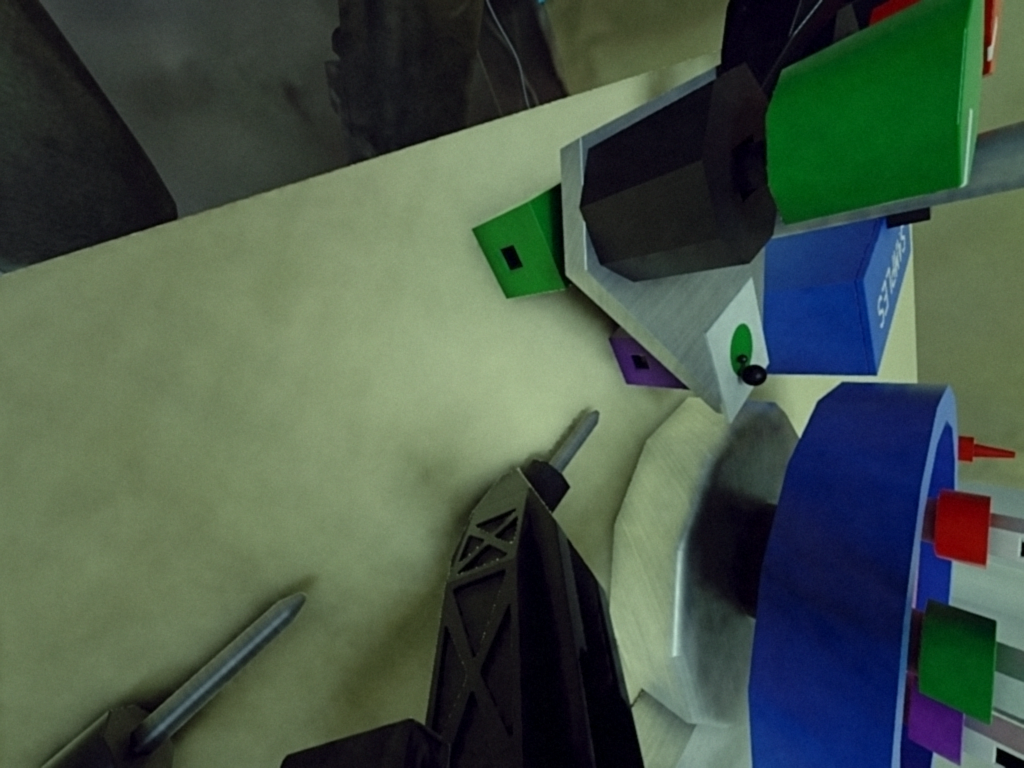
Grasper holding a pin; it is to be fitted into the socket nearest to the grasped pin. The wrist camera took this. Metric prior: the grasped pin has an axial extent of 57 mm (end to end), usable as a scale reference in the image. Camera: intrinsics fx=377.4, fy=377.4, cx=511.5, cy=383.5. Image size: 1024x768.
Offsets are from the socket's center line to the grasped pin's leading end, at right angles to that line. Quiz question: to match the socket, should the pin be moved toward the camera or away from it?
Toward it
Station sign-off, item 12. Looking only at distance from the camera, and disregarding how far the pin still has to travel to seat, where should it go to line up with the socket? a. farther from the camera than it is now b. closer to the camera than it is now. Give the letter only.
b
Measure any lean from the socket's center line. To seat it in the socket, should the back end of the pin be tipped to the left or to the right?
left
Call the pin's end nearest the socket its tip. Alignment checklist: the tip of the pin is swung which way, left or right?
left
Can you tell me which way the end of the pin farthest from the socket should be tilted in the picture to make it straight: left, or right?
Left
